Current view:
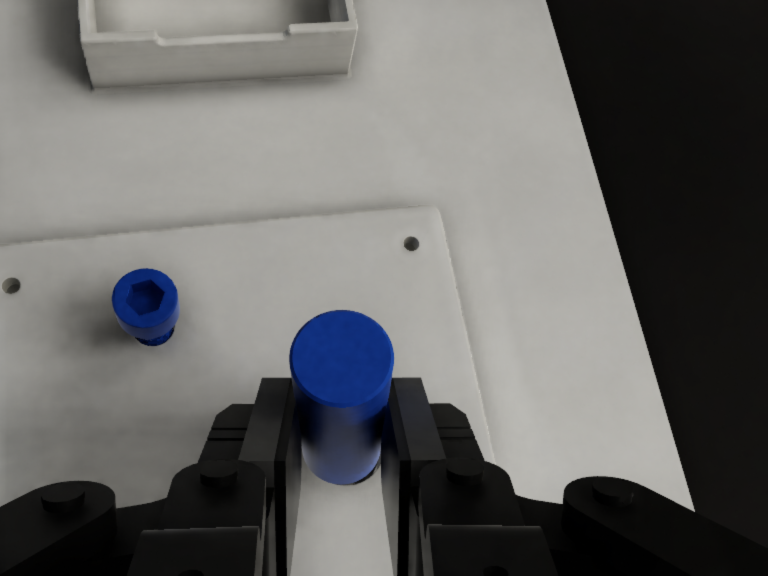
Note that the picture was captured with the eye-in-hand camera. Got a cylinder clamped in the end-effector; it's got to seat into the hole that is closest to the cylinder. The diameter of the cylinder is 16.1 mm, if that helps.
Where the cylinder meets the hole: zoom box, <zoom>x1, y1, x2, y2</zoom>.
<zoom>180, 320, 400, 540</zoom>
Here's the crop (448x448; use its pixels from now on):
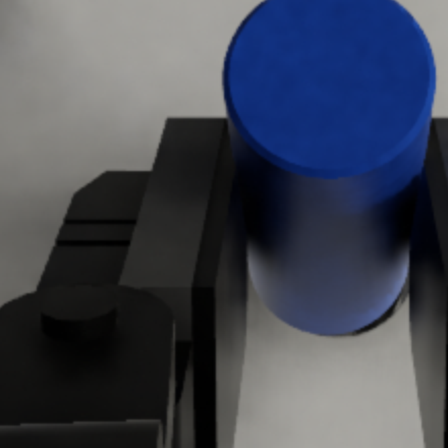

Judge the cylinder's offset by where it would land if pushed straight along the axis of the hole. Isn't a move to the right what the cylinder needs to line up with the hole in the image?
Yes

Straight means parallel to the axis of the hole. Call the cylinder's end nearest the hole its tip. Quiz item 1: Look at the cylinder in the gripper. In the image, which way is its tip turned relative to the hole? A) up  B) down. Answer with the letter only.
B

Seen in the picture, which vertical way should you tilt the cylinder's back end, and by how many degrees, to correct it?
Down, 5°

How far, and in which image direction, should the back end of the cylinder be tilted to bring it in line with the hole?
7° to the right

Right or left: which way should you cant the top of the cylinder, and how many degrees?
Right, 7 degrees

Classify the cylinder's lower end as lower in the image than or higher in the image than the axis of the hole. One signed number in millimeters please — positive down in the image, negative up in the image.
2.2
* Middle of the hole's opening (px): [336, 254]
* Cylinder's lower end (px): [328, 256]
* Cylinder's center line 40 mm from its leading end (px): [329, 116]
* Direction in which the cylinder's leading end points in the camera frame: [-0.04, 0.44, 0.90]

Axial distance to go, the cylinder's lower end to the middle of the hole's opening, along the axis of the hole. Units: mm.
Hard to tell from nearly end-on: about 0 to 17 mm. A side view would settle it.
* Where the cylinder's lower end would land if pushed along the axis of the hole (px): [317, 274]
